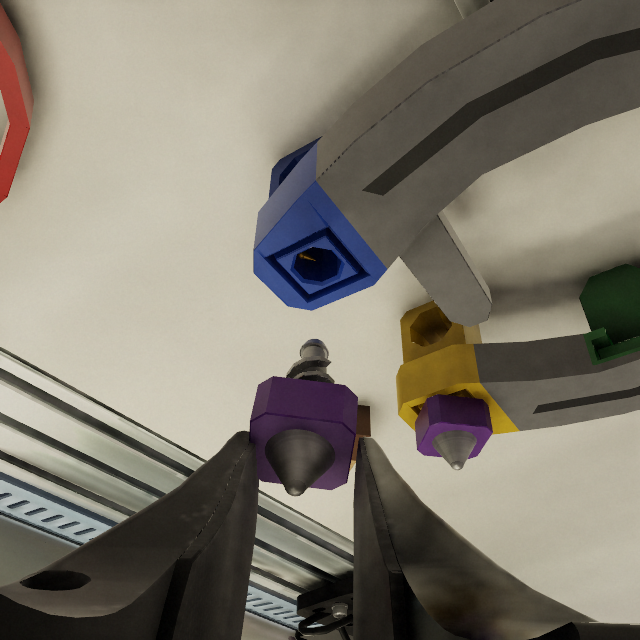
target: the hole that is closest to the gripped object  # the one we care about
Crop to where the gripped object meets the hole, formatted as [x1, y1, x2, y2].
[190, 210, 480, 500]
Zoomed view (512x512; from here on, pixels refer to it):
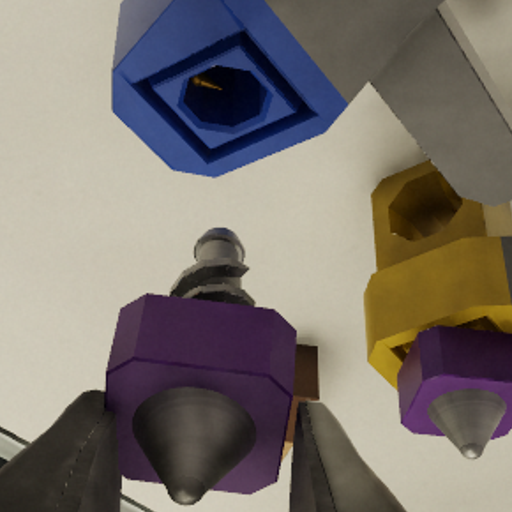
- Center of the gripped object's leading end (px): (220, 240)
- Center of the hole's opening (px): (225, 100)
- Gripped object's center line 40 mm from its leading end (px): (188, 470)
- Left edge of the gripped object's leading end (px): (198, 238)
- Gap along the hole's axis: 24.5 mm
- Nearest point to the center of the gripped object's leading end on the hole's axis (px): (220, 226)
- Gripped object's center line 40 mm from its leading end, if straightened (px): (212, 509)
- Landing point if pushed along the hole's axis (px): (225, 115)

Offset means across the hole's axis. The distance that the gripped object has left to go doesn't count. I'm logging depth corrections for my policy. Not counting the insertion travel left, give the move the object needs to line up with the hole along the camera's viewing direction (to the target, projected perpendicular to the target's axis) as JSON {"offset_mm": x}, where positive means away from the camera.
{"offset_mm": -3.1}

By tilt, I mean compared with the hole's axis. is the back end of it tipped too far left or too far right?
left

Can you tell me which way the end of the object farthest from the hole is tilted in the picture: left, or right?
Left

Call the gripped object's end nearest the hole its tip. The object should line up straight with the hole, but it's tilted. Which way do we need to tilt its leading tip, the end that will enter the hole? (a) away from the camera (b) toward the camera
b

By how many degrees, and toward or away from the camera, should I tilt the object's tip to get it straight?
10.8 degrees, toward the camera.
